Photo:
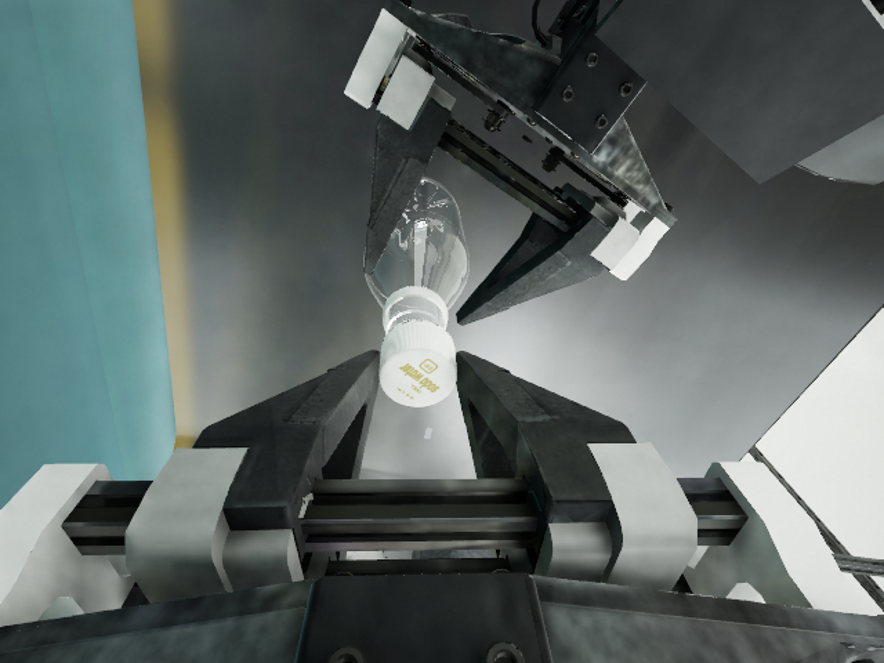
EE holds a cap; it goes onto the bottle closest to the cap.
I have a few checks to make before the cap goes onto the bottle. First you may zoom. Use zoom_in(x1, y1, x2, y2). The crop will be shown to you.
zoom_in(340, 260, 480, 400)
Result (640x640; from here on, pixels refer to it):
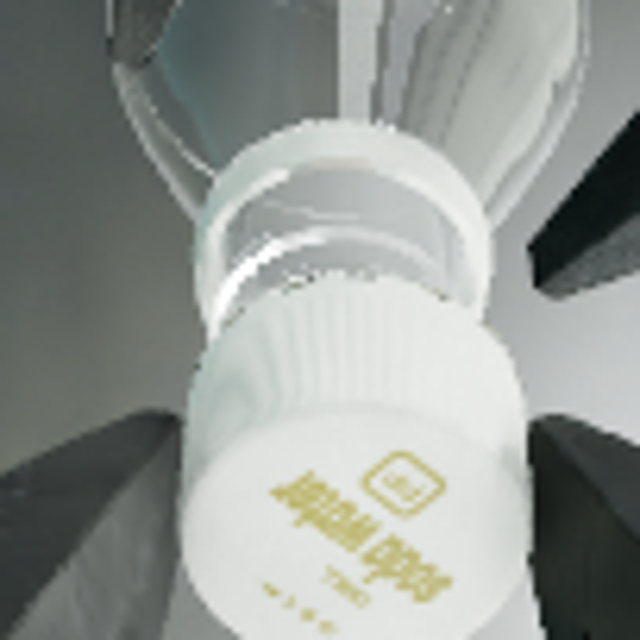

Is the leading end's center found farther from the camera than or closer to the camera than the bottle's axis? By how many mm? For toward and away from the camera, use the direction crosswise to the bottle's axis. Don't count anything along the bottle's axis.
Closer, 4.3 mm

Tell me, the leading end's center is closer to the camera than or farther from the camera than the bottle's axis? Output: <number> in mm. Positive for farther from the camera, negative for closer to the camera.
-4.3
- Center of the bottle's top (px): (339, 369)
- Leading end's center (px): (356, 413)
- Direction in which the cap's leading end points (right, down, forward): [-0.05, -0.55, 0.83]
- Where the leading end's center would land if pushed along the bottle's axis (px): (357, 333)
